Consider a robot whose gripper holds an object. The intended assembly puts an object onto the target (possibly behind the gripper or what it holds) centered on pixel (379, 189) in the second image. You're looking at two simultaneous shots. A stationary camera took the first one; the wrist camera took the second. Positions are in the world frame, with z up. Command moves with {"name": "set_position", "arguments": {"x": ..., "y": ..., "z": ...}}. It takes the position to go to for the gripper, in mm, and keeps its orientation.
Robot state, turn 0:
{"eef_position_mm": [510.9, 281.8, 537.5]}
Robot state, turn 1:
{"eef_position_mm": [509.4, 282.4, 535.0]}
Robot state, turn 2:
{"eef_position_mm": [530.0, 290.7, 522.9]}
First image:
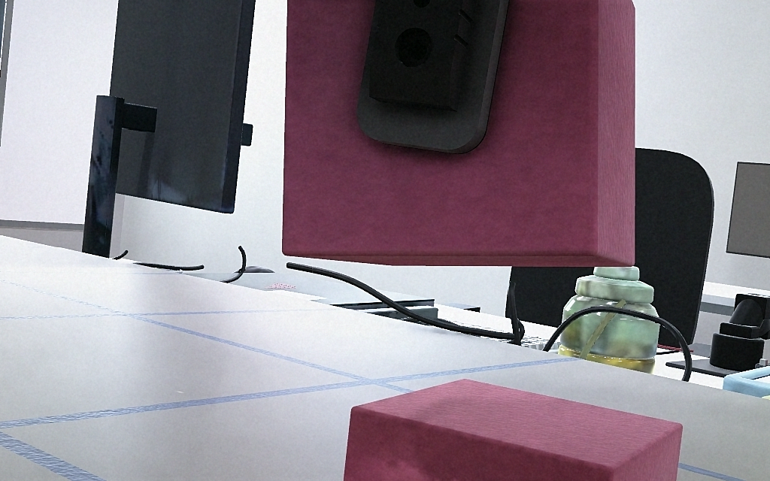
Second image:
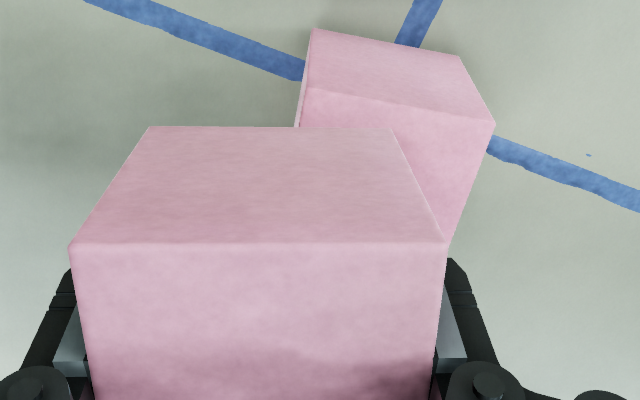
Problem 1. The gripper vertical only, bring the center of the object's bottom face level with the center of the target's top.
{"name": "set_position", "arguments": {"x": 530.0, "y": 290.7, "z": 487.8}}
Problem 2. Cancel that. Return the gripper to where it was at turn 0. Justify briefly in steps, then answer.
Now at [530.0, 290.7, 522.9]
Move by [-19.1, -8.9, 14.6]
x: 530.0 - 19.1 = 510.9
y: 290.7 - 8.9 = 281.8
z: 522.9 + 14.6 = 537.5
=> {"name": "set_position", "arguments": {"x": 510.9, "y": 281.8, "z": 537.5}}
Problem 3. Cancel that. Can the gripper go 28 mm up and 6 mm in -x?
{"name": "set_position", "arguments": {"x": 524.0, "y": 290.7, "z": 550.9}}
